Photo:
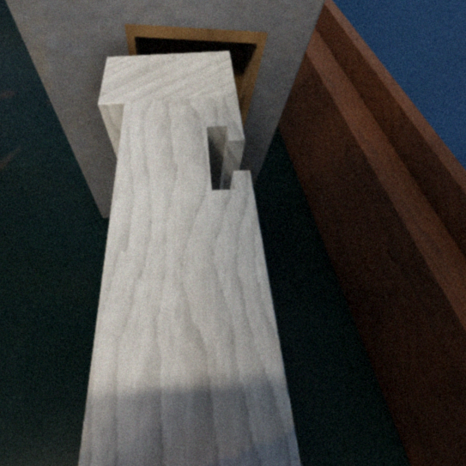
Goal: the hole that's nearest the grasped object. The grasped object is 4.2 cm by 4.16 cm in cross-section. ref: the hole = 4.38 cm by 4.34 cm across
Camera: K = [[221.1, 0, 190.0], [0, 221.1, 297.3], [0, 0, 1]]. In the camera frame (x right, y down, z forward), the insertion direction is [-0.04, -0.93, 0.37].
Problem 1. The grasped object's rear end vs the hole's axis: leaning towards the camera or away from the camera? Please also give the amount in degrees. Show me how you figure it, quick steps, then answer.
Leading end at [173, 122]
50 mm back along its center line: [174, 216]
If it were straight, that would be at [175, 214]
The difference has a component of 1.1 px away from the camera
At about 2.1 px/mm, that's 1.1 / 2.1 = 0.5 mm
Its rear end leans asin(0.5 / 50) = 1° that way, so its leading end points towards the camera
So: Away, 1°
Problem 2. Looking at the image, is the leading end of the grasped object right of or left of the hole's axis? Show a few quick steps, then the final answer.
Leading end at [173, 122], hole at [193, 111]
Gap along the axis ≈ 8.1 mm
Pushed straight in, it lands at [173, 110]
Its miss has a component of 19.2 px left
Scale that way ≈ 2.27 px/mm
Offset = 19.2 / 2.27 = 8.5 mm
So: Left
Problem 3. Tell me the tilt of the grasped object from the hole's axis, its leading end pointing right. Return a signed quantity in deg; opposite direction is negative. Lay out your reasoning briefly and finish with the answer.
Leading end at [173, 122]
50 mm back along its center line: [174, 216]
If it were straight, that would be at [175, 214]
The difference has a component of 1.5 px left
At about 2.91 px/mm, that's 1.5 / 2.91 = 0.5 mm
Its rear end leans asin(0.5 / 50) = 1° that way, so its leading end points right
So: 1
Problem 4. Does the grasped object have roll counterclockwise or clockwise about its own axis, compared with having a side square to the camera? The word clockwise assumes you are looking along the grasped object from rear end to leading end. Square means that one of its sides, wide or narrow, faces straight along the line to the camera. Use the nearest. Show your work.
Across its leading end, its midline runs from [125, 124] to [222, 119]
Square to the camera, that would run from [124, 119] to [222, 124]
So it's rolled about 5° counterclockwise
So: Counterclockwise
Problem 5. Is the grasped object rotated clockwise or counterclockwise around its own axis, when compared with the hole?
Counterclockwise
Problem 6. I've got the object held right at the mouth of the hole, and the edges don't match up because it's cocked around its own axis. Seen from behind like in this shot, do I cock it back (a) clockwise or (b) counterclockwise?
a
